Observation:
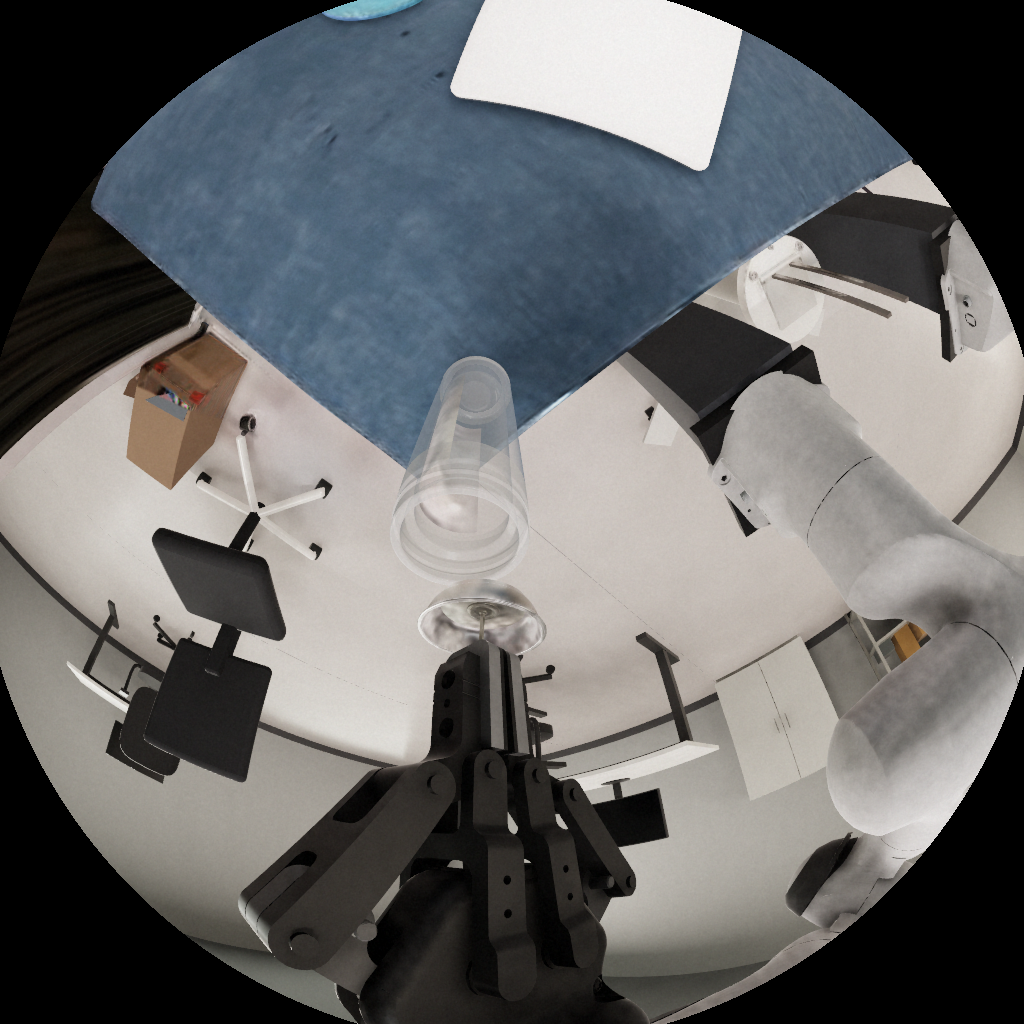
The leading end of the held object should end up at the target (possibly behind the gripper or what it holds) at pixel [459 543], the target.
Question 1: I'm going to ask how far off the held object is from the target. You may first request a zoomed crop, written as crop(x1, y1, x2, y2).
crop(380, 420, 670, 710)
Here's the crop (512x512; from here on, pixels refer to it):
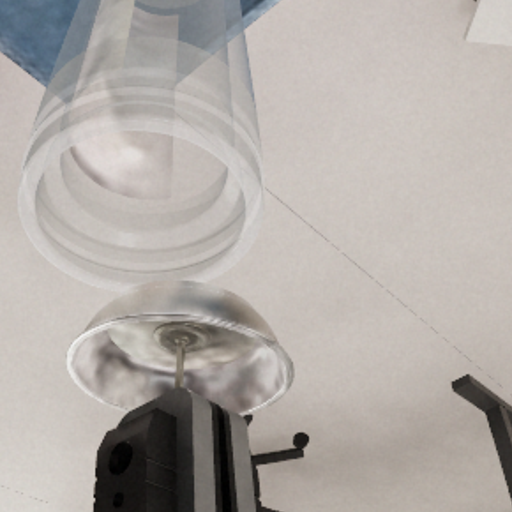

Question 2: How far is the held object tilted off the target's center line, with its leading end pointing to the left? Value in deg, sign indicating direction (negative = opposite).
-4

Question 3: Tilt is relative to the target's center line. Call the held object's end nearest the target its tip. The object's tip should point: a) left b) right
a

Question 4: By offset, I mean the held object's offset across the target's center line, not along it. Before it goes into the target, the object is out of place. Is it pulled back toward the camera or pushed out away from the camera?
Pushed out

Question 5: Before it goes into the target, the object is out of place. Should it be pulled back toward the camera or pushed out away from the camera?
Pulled back

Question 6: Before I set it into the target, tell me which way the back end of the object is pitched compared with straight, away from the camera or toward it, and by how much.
Away from the camera by 4°

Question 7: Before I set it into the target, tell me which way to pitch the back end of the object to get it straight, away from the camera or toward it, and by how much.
Toward the camera by 4°
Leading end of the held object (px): (183, 318)
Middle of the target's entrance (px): (139, 218)
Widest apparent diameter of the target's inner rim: 213 px
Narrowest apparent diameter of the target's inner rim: 151 px
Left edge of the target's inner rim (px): (33, 214)
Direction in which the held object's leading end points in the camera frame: [0.01, -0.69, 0.73]
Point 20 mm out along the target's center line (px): (135, 280)
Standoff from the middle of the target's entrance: 28.9 mm
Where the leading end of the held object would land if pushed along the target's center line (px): (182, 225)
